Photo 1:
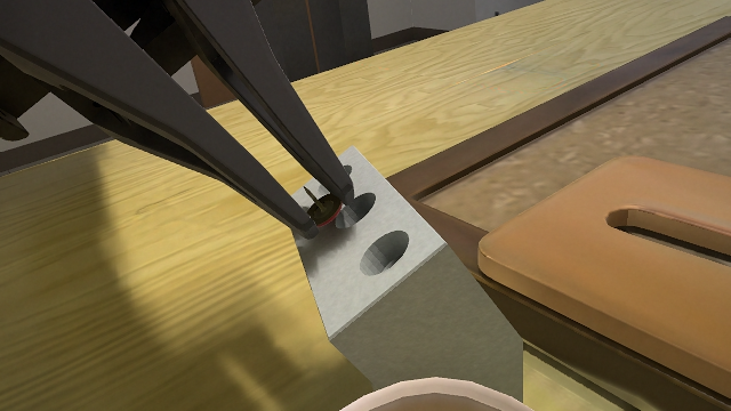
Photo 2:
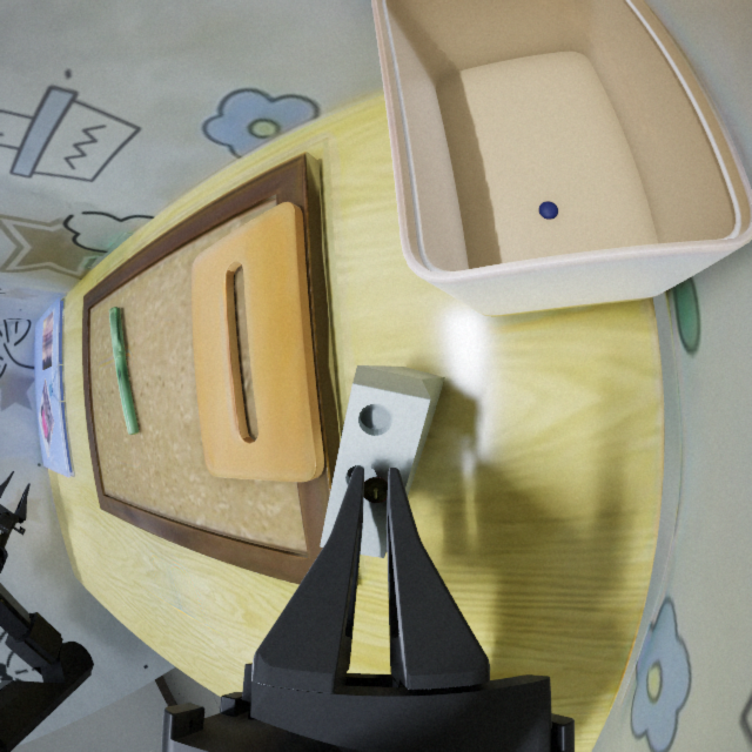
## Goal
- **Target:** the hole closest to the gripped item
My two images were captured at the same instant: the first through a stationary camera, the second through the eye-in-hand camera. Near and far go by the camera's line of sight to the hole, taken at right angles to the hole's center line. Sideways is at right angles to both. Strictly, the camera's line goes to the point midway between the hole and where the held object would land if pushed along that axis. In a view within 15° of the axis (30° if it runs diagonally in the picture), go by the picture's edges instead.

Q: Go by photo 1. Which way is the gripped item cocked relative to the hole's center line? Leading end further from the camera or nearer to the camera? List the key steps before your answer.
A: If it were straight, the gripped item would be seen about 67° from end-on
It's seen about 59° from end-on
Its rear end leans 67 - 59 = 8° nearer to the camera, so its leading end points further from the camera
Answer: Further
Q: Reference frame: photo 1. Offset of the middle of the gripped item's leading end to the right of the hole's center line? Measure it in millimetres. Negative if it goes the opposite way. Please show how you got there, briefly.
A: Leading end at [328, 215], hole at [355, 210]
Gap along the axis ≈ 3.1 mm
Pushed straight in, it lands at [336, 223]
Its miss has a component of 23.4 px to the left
Scale that way ≈ 3.99 px/mm
Offset = 23.4 / 3.99 = 5.9 mm
Answer: -5.9
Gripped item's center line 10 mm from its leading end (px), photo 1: [305, 188]
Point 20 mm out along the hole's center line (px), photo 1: [304, 151]
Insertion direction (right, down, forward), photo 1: [0.58, 0.69, 0.42]
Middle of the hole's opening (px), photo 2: [361, 478]
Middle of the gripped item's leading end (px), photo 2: [375, 487]
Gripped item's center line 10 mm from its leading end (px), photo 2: [375, 498]
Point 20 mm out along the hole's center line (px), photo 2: [359, 507]
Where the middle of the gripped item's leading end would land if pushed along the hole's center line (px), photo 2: [375, 483]
